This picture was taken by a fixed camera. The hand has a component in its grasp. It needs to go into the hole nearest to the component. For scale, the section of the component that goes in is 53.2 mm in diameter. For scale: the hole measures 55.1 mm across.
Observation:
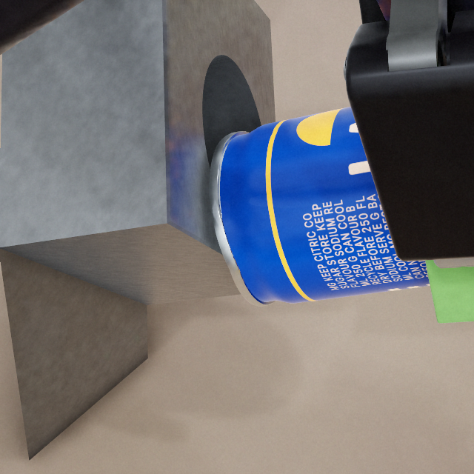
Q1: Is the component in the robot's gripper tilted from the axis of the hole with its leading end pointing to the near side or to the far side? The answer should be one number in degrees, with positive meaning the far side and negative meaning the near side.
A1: 3
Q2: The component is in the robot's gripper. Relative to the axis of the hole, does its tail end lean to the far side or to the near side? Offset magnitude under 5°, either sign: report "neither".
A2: neither
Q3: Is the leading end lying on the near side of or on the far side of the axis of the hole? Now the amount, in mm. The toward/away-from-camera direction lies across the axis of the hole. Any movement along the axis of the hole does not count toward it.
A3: 11.1 mm to the near side
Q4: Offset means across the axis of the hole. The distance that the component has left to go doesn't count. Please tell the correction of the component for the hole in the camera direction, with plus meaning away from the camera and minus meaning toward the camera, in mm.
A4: +11.1 mm
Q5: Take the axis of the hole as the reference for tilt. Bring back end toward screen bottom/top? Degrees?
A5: Toward screen bottom, 2°
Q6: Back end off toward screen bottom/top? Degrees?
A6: Toward screen top, 2°
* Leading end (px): [244, 220]
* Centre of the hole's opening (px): [237, 144]
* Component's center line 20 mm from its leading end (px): [307, 209]
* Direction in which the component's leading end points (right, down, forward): [-0.91, 0.15, 0.39]
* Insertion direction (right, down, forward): [-0.93, 0.13, 0.34]
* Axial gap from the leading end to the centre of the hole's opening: 2.4 mm
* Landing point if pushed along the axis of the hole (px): [237, 221]
